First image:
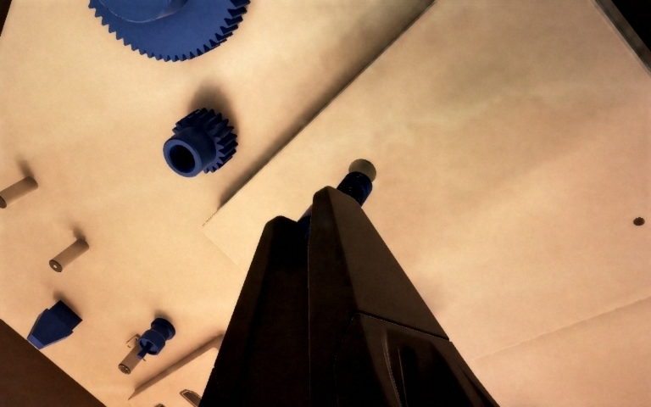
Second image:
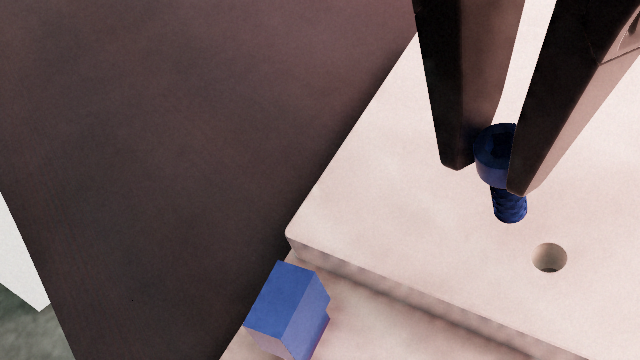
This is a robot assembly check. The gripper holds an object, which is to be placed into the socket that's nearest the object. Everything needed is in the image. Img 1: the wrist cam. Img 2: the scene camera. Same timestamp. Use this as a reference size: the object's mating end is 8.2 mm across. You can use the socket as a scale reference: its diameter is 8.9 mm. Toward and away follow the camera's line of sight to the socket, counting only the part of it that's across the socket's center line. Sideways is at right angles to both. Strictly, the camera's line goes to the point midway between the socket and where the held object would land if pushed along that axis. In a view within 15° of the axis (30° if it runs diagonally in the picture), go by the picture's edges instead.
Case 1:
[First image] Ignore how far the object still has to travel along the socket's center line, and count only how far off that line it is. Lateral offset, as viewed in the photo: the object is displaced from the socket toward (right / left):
Right
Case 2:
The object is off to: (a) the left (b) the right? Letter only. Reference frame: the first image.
b
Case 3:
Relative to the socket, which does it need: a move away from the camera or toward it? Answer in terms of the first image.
away
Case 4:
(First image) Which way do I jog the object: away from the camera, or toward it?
away
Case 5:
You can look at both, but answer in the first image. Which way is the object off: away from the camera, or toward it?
toward
